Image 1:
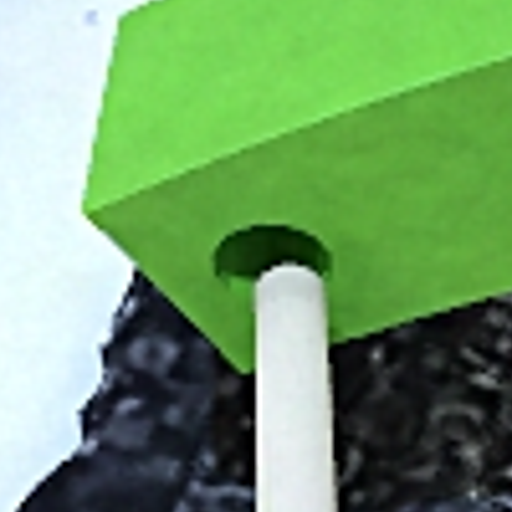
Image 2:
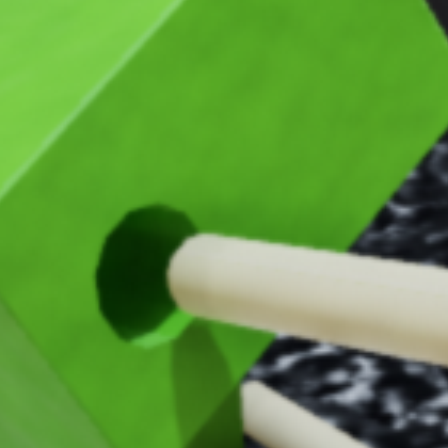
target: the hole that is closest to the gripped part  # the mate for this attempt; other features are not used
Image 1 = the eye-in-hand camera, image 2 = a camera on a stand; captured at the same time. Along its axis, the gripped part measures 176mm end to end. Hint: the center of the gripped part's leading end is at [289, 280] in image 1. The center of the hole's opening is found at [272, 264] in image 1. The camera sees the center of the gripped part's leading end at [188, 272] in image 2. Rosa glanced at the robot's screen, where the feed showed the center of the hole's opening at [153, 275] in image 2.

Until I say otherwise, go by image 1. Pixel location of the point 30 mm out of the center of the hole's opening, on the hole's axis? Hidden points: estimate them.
[253, 458]
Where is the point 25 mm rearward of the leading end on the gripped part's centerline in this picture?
[294, 447]
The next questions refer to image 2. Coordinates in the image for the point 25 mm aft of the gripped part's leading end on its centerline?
[399, 309]
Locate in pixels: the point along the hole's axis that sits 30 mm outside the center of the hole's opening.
[385, 315]
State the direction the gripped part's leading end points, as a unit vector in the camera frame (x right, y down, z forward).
[-0.74, -0.11, 0.67]
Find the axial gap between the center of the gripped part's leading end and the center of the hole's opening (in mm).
2.6 mm
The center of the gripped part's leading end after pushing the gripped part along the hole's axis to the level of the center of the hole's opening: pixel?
[170, 269]
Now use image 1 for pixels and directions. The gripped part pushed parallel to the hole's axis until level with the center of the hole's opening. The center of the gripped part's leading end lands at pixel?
[290, 264]
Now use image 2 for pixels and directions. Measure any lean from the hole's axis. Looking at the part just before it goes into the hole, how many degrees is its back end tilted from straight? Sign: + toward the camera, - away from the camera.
-5°
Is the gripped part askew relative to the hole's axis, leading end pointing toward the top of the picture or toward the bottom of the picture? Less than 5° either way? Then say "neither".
neither
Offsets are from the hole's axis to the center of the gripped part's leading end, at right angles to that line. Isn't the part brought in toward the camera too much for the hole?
No
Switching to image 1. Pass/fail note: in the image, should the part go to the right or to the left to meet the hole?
To the left
